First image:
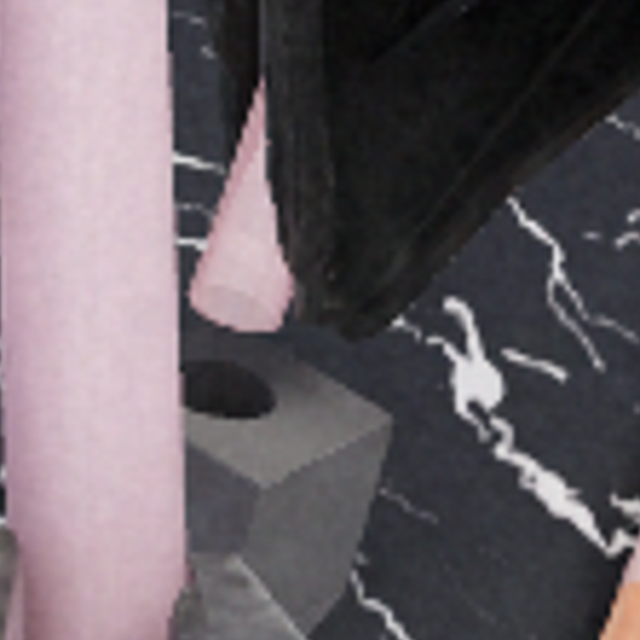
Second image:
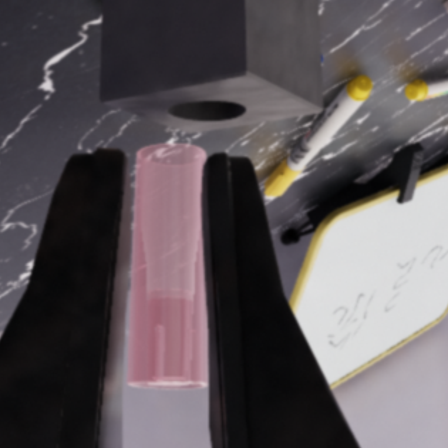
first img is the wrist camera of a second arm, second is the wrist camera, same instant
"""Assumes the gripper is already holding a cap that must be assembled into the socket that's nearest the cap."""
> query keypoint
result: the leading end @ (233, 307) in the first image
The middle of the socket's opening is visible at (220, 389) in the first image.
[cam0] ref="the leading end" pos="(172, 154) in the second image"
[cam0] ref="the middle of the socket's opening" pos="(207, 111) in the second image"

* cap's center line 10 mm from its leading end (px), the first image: (259, 235)
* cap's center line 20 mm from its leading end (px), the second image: (170, 271)
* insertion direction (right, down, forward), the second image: [0.00, -0.95, 0.30]
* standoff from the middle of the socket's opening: 8.0 mm
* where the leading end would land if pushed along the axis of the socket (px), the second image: (172, 108)
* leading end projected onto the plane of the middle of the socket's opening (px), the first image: (220, 363)

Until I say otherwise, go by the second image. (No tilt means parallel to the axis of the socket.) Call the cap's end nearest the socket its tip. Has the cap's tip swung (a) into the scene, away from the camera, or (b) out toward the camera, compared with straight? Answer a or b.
a

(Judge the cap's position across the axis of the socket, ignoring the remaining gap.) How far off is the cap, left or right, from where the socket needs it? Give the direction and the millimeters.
5.9 mm left

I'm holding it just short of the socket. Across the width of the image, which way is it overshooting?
To the left.

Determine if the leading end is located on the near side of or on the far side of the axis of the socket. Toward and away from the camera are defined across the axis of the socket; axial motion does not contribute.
near side

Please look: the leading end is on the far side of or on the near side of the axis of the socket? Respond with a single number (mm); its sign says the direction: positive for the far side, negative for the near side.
-1.8
